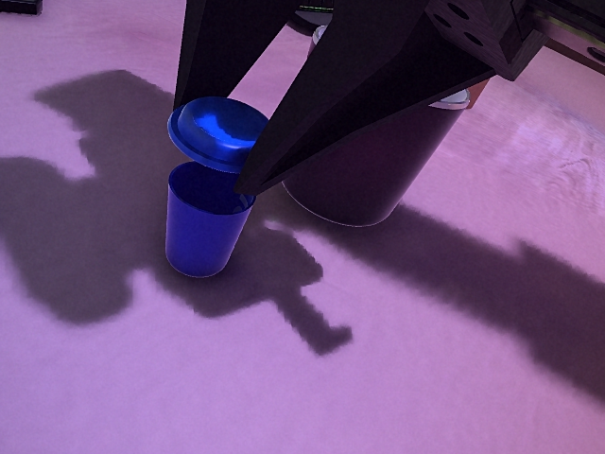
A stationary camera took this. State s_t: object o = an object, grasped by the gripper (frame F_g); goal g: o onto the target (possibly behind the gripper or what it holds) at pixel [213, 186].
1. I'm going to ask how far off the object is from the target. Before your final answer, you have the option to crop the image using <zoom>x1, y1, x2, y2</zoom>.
<zoom>120, 80, 320, 280</zoom>
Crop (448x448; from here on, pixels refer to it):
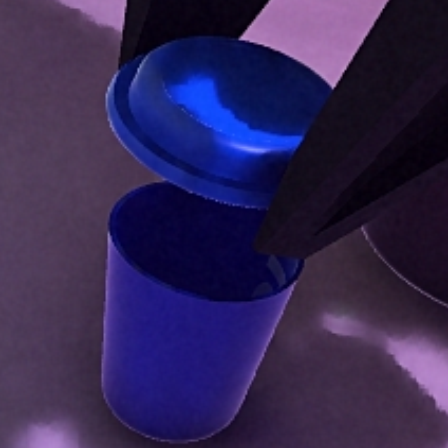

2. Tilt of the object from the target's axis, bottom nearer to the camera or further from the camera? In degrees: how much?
Further, 3.9°

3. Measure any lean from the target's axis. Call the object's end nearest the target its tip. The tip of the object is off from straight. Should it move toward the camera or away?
toward

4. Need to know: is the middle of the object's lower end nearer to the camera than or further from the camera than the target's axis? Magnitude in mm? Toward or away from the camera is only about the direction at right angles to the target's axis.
Further, 3 mm

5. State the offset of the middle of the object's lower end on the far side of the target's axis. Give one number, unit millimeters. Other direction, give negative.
3

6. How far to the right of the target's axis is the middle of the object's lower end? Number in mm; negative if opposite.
0
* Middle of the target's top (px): (209, 237)
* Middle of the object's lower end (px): (238, 130)
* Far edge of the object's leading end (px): (253, 68)
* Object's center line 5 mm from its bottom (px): (244, 102)
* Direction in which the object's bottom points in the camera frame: [-0.31, 0.69, 0.65]
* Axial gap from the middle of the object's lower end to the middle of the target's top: 18 mm
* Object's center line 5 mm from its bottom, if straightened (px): (245, 101)
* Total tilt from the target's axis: 3.9°
